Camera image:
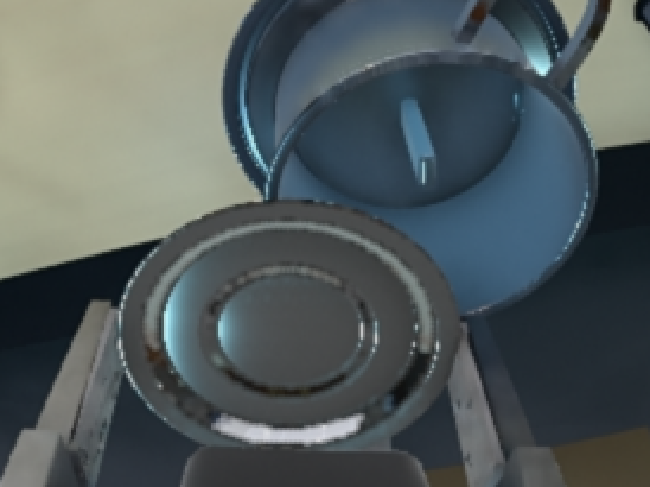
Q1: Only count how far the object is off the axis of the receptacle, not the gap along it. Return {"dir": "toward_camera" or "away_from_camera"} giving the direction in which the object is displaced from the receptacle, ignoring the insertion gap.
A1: {"dir": "away_from_camera"}
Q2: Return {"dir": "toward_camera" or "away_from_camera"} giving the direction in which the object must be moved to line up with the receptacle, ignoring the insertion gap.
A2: {"dir": "toward_camera"}
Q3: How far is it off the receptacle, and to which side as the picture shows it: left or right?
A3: 34 mm to the left
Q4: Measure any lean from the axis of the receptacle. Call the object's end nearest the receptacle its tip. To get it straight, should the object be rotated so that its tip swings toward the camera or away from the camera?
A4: Toward the camera
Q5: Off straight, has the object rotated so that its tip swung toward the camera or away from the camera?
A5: Away from the camera
